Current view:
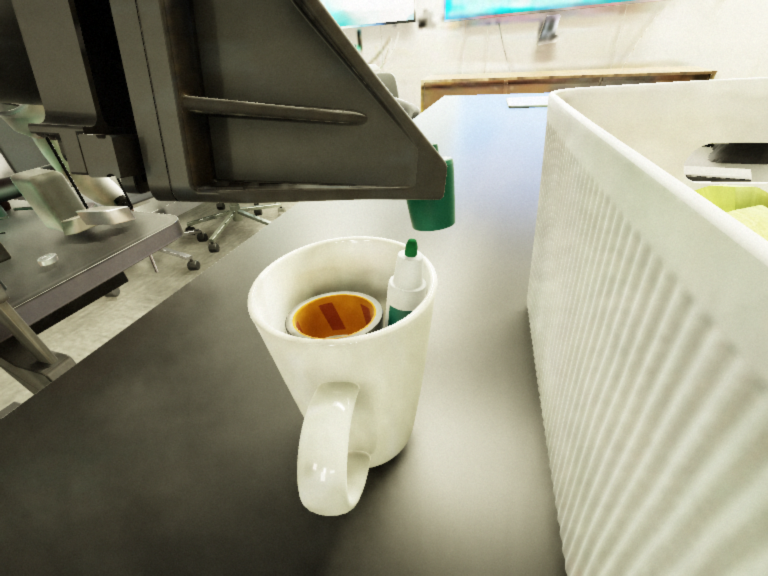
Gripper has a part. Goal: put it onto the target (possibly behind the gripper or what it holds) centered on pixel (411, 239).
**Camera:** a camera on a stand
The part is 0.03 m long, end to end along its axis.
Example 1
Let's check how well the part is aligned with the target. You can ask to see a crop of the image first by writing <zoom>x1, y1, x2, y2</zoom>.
<zoom>370, 170, 470, 270</zoom>
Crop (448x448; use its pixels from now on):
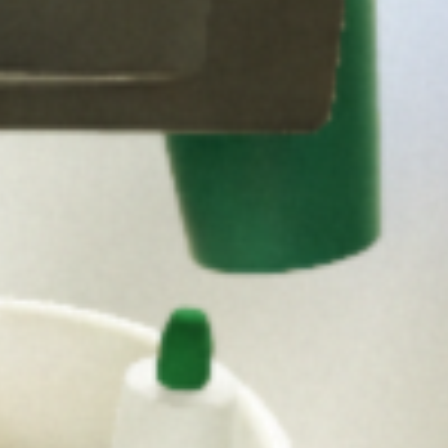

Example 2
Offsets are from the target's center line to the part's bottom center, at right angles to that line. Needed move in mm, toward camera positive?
-1.6 mm

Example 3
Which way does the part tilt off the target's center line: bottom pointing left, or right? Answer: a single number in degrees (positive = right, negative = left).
6.9

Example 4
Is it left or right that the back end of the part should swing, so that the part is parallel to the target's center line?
right

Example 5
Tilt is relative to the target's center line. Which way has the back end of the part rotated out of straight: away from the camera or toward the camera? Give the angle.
Away from the camera, 8.9°

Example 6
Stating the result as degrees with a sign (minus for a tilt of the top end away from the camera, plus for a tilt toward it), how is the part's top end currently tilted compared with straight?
-8.9°

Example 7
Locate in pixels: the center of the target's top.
(188,312)

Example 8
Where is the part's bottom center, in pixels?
(284,247)

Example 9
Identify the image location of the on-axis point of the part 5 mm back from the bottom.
(279,191)

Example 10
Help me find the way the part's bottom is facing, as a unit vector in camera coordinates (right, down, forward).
[0.16, 0.89, 0.42]

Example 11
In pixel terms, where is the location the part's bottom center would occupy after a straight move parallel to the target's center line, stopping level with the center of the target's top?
(282,319)
